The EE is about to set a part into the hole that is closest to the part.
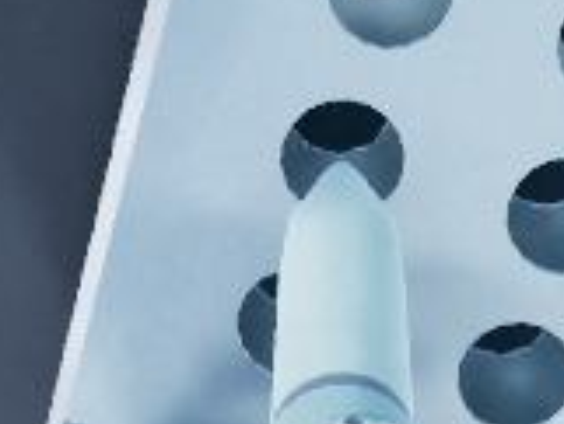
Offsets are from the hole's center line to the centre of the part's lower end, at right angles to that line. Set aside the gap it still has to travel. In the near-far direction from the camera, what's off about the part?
It's too near the camera.

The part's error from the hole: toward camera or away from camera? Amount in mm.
Toward camera, 2.0 mm.

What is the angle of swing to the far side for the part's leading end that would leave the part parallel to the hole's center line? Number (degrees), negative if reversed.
+6

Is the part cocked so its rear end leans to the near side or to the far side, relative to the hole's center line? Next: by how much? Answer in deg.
far side, 6°

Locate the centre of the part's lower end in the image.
(341, 173)

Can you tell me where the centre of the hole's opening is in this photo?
(342, 160)

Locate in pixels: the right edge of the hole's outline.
(405, 160)

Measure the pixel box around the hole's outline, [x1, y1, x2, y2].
[280, 99, 405, 218]

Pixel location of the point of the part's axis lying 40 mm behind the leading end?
(341, 373)

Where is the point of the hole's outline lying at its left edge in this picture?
(279, 159)

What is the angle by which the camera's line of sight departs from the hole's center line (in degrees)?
16°

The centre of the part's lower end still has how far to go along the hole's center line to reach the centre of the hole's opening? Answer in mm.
11.1 mm

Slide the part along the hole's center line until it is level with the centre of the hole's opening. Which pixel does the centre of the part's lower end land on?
(341, 139)

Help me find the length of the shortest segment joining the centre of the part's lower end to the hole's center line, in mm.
2.0 mm
